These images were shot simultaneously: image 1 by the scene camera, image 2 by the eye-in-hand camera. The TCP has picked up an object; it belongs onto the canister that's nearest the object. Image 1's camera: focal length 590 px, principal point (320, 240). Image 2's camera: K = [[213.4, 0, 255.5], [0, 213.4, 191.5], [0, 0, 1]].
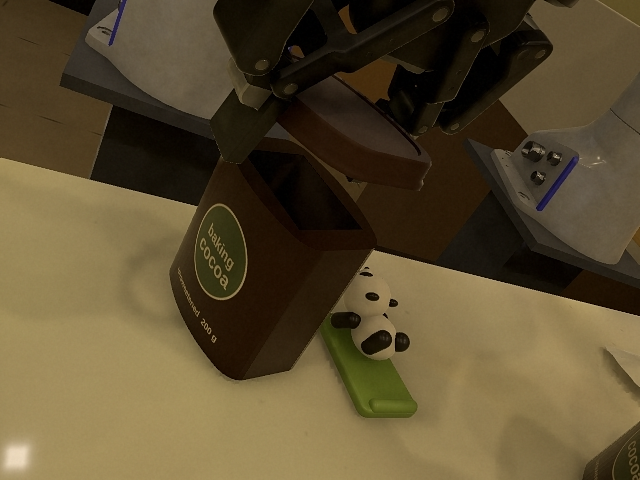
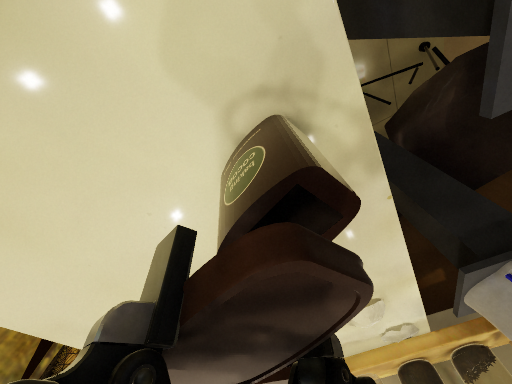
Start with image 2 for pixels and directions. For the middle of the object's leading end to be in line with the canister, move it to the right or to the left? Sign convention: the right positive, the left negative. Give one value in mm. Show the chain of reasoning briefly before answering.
Leading end at (247, 313), canister at (285, 234)
Gap along the axis ≈ 47.4 mm
Pushed straight on, it lands at (241, 233)
Its miss has a component of 42.7 px to the left
Scale that way ≈ 1.61 px/mm
Offset = 42.7 / 1.61 = 26.5 mm
Answer: 26.5

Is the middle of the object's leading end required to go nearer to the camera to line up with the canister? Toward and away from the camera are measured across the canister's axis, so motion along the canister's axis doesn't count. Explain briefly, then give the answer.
Image 2: leading end at (247, 313), canister at (285, 234)
Image 1: leading end at (322, 122), canister at (301, 188)
Let g be the gap along the axis, d the offset away from image 2's camera, and s the offset to the right in image 2
s ≈ -26.5 mm
In image 2 it looks 27.6 mm out along the axis: 0.74 g + 0.66 d + 0.09 s = 27.6
In image 1 it looks -6.2 mm across the axis (right is positive): 1.0 d - 0.07 s = -6.2
Solving: g = 47.7 mm, d = -8.1 mm
Answer: no

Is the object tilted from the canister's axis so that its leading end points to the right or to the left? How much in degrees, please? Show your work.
Leading end at (247, 313)
10 mm back along its center line: (251, 339)
If it were straight, that would be at (249, 340)
The difference has a component of 2.7 px to the right
At about 2.56 px/mm, that's 2.7 / 2.56 = 1.1 mm
Its rear end leans asin(1.1 / 10) = 6° that way, so its leading end points to the left
Answer: 6° left
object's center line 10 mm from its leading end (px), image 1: (333, 102)
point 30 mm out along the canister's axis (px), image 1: (327, 141)
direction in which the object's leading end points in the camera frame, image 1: [-0.47, 0.78, 0.42]
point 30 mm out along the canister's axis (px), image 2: (298, 276)
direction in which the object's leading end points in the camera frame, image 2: [-0.21, -0.56, 0.80]
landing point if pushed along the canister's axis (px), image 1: (277, 205)
